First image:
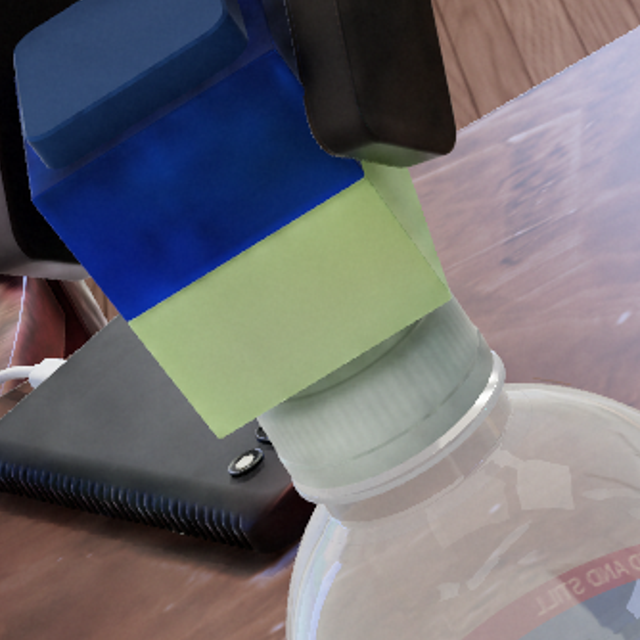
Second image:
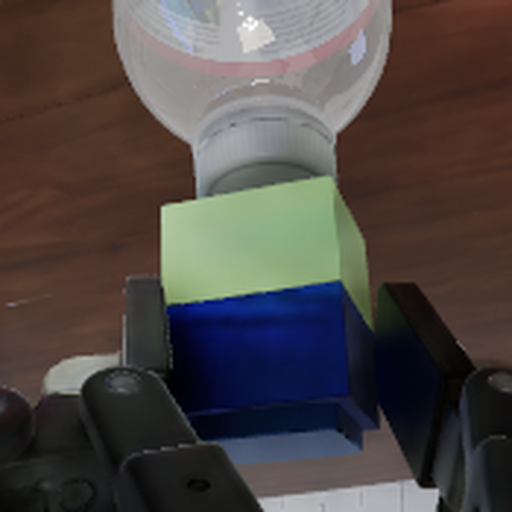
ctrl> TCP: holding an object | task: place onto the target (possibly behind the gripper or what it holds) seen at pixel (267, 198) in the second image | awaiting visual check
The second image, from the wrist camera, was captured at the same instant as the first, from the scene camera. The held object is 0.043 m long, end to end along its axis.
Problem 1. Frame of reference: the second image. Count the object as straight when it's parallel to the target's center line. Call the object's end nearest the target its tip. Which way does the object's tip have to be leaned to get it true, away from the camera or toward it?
Away

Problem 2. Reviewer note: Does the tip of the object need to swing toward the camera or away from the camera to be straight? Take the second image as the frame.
The tip needs to swing 8° away from the camera.

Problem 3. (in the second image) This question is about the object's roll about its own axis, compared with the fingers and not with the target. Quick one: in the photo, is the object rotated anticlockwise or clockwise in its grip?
It's rotated anticlockwise in its grip.

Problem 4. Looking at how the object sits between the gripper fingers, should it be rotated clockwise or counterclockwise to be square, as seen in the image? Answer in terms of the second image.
Clockwise
